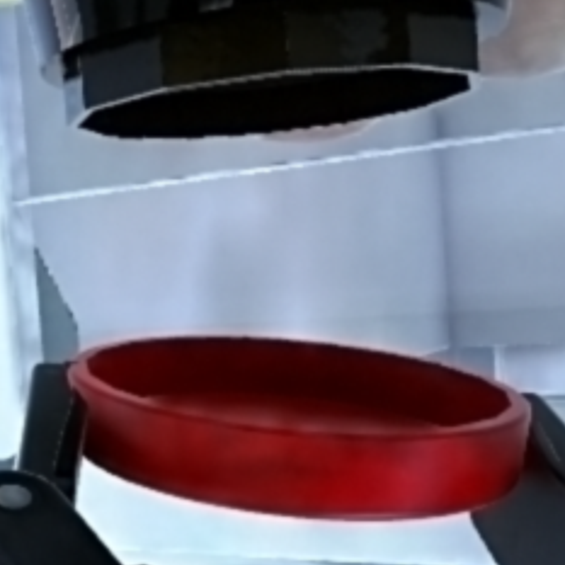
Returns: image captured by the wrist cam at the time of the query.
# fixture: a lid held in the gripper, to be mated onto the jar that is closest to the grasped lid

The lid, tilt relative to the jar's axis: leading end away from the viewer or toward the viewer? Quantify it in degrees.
toward, 6.2°
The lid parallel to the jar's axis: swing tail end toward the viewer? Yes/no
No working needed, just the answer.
yes
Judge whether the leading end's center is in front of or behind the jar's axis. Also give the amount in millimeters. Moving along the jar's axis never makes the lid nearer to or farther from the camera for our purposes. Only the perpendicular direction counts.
Hard to tell from this view: somewhere between 9.0 mm in front and 1.0 mm behind. I'd look again from closer, or from another side.
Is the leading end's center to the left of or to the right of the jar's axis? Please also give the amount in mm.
right, 0.4 mm
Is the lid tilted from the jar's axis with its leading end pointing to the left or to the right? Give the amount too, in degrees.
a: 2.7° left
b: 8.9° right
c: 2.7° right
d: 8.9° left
b
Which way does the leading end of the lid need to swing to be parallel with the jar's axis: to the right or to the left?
left
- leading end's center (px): [292, 375]
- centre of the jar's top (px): [270, 108]
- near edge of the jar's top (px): [267, 72]
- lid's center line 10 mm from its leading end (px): [285, 443]
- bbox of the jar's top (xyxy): [70, 65, 482, 139]
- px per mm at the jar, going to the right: 7.2
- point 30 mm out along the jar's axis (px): [285, 321]
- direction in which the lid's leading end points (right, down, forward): [0.05, -0.98, -0.19]
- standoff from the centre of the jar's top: 37.8 mm
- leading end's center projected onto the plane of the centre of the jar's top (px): [273, 108]
